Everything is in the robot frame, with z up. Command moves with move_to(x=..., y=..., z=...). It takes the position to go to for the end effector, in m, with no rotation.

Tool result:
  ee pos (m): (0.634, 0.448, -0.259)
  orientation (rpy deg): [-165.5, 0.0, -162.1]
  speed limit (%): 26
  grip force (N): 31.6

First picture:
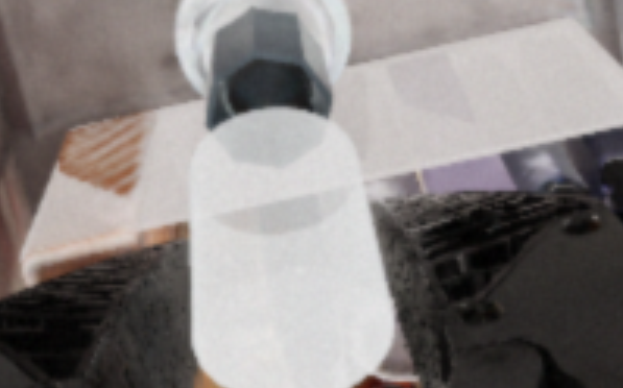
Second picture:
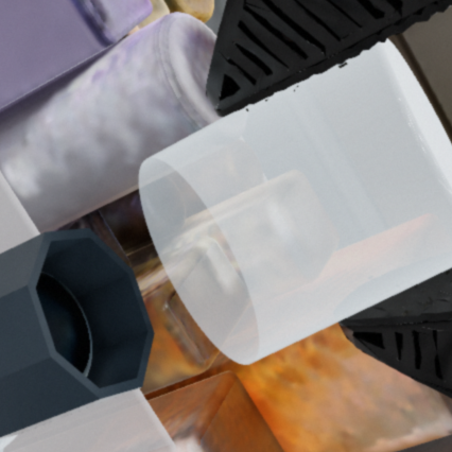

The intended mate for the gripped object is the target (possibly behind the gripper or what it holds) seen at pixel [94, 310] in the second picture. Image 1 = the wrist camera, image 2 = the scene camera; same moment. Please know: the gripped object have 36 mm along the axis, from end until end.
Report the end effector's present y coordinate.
0.448
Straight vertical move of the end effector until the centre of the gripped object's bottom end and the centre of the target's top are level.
move_to(x=0.634, y=0.448, z=-0.276)
